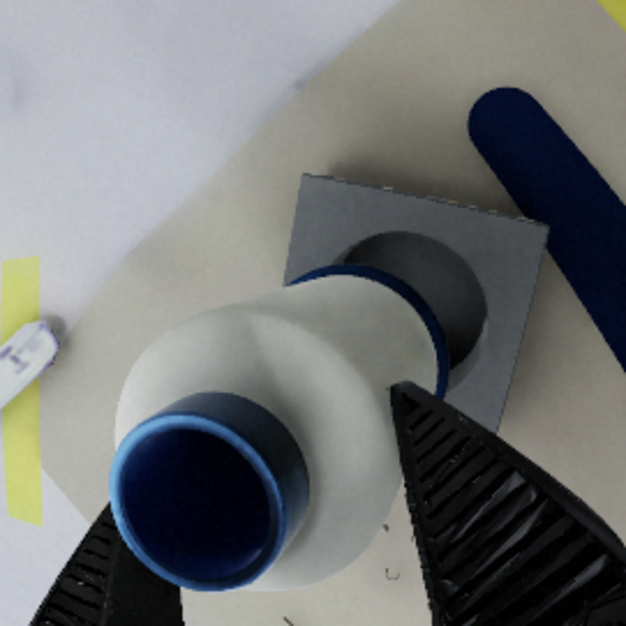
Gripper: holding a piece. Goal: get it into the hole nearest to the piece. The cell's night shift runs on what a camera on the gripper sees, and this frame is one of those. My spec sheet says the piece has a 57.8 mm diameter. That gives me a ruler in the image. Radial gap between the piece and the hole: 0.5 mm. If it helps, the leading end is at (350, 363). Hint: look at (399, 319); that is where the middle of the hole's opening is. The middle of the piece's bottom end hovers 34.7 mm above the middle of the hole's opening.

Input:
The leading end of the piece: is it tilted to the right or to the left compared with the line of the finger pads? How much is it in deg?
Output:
0.5 deg right

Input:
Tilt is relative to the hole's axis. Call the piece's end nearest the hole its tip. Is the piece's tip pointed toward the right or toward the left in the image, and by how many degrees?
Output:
Toward the right, 2.3°

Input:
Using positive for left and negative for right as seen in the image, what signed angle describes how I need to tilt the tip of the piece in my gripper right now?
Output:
2.3°

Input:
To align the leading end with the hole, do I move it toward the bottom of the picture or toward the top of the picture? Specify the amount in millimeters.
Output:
7.3 mm up

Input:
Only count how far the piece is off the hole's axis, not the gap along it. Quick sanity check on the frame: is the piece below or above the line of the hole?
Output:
Below

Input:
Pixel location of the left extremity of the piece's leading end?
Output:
(256, 356)

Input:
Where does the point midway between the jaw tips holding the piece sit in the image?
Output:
(265, 425)

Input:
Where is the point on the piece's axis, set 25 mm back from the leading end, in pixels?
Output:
(330, 381)

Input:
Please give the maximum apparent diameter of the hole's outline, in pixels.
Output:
176

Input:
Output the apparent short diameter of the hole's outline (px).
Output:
170

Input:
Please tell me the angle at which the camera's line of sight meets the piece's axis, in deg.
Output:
16.2

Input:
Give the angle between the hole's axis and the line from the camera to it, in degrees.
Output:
11.7

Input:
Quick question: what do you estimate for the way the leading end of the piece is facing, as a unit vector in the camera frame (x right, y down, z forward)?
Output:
[0.30, -0.23, 0.93]

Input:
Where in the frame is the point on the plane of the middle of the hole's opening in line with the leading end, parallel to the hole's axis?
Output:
(367, 339)

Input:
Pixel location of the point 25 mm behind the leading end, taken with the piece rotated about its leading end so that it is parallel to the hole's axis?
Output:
(334, 386)
